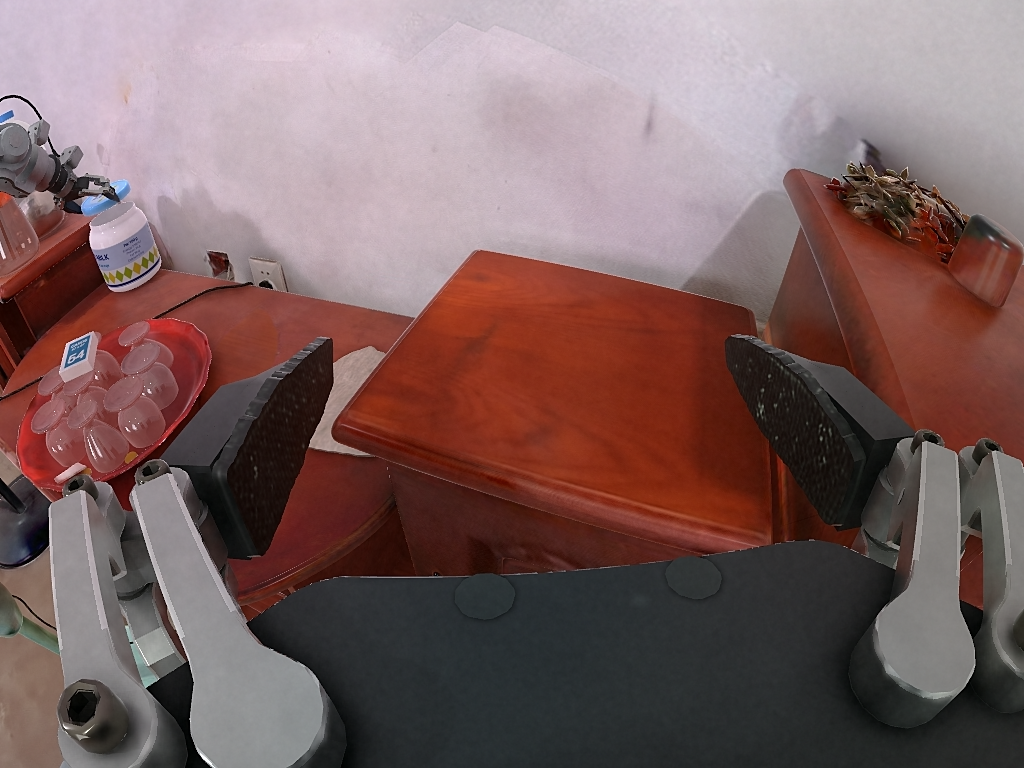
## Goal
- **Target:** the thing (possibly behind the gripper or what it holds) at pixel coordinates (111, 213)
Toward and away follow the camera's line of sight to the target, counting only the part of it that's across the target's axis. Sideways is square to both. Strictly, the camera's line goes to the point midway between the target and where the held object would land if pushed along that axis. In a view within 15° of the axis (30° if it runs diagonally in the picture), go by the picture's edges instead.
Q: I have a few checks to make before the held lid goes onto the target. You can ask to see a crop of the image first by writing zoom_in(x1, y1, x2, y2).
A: zoom_in(70, 150, 170, 250)
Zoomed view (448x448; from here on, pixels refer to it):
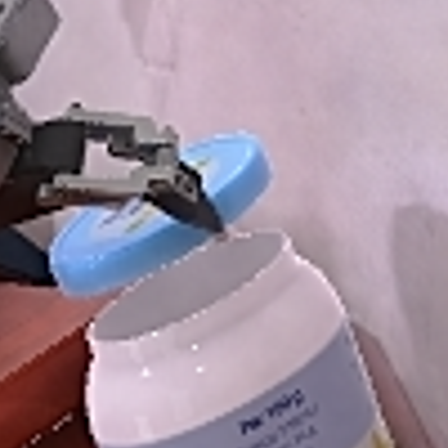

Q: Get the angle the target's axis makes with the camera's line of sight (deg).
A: 75 deg

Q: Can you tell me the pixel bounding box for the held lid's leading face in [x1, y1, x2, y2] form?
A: [60, 161, 273, 297]

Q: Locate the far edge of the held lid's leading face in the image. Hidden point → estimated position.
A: (154, 196)

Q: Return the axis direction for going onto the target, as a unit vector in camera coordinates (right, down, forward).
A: [-0.01, 0.72, 0.69]

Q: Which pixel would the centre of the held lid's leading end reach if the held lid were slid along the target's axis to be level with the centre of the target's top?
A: (186, 286)

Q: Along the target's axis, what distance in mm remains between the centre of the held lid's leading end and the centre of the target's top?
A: 31.8 mm

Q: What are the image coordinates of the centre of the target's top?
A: (187, 285)

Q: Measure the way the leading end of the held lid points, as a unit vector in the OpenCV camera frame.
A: [-0.01, 0.66, 0.75]

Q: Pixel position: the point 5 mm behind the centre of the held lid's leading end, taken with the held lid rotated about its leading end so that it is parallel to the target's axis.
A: (162, 217)

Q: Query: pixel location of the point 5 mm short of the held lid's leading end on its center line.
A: (161, 217)

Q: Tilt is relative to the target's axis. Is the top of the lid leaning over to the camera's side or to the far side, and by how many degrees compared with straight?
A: To the camera's side, 3 degrees.

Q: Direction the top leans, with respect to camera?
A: Toward the camera.

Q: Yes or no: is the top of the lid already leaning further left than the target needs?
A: yes

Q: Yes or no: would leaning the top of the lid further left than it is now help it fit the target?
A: no
